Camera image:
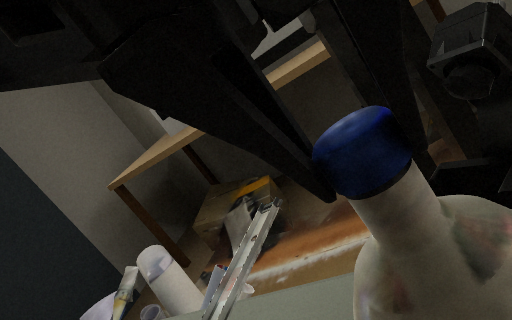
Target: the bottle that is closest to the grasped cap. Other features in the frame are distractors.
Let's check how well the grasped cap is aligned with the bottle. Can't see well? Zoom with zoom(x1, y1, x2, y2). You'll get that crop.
zoom(330, 100, 460, 230)
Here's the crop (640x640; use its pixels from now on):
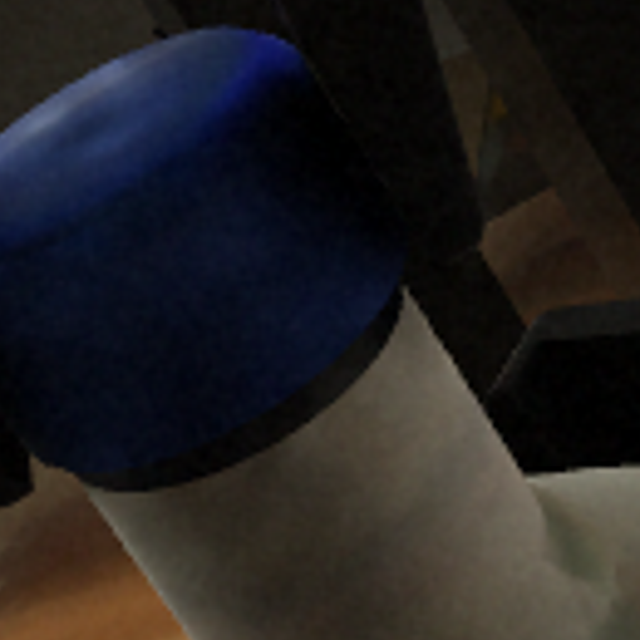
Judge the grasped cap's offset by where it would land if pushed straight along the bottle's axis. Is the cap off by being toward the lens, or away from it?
Away from the lens, 2 mm.
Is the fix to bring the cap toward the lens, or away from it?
Toward the lens, 2 mm.
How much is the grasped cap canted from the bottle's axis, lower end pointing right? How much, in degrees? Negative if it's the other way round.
0.9
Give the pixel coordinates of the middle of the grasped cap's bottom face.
[204, 327]
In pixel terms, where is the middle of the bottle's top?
[226, 368]
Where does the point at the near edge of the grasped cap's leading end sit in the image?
[263, 415]
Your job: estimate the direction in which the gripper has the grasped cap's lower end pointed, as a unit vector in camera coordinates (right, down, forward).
[0.60, 0.76, 0.27]
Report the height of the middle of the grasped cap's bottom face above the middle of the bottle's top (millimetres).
3
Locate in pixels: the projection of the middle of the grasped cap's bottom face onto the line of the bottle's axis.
[207, 338]
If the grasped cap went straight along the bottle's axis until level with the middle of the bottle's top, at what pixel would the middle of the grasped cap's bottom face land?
[224, 356]
